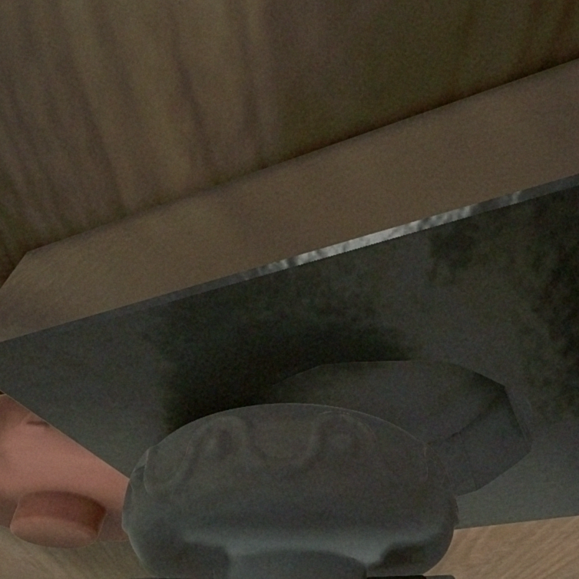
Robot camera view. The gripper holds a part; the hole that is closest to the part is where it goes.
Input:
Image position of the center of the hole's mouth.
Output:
[370, 454]
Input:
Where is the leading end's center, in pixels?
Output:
[290, 470]
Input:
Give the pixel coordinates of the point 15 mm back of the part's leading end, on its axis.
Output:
[290, 552]
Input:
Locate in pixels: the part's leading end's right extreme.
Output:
[426, 464]
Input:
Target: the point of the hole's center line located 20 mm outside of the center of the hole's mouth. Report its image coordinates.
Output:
[384, 561]
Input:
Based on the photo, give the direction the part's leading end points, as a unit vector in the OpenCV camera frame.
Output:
[0.00, -0.68, 0.73]
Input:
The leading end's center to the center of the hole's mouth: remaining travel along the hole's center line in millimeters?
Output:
3.7 mm
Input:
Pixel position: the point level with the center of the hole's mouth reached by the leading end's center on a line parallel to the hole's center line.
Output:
[290, 452]
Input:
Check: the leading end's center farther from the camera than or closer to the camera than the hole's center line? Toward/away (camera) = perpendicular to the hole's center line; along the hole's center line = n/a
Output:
Closer
